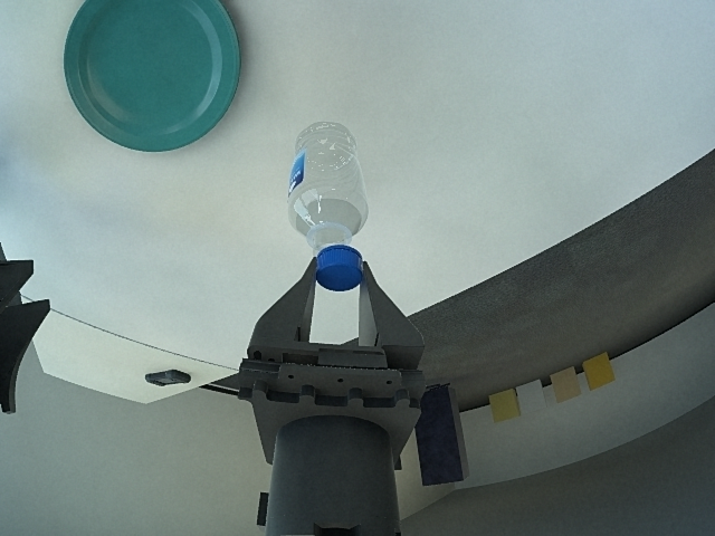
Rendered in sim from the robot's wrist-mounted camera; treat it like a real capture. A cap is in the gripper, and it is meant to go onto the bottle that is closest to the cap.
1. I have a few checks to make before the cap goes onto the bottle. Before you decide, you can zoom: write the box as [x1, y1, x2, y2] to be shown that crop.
[260, 200, 380, 320]
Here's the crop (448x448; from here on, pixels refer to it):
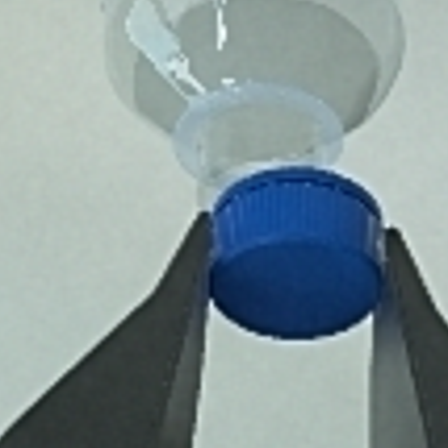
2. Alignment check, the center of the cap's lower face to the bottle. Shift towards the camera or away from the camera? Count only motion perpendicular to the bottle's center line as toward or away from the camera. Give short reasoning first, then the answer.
Leading end at [296, 224], bottle at [261, 196]
Gap along the axis ≈ 8.6 mm
Pushed straight on, it lands at [293, 185]
Its miss has a component of 8.8 px towards the camera
Scale that way ≈ 3.38 px/mm
Offset = 8.8 / 3.38 = 2.6 mm
Answer: away
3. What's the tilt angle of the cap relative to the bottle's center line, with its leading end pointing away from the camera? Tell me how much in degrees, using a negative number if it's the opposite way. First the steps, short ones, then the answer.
If it were straight, the cap would be seen about 54° from end-on
It's seen about 50° from end-on
Its tail end leans 54 - 50 = 4° towards the camera, so its leading end points away from the camera
Answer: 4
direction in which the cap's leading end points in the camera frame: [-0.03, -0.78, 0.63]
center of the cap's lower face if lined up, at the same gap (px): [264, 235]
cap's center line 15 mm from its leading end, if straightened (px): [302, 296]
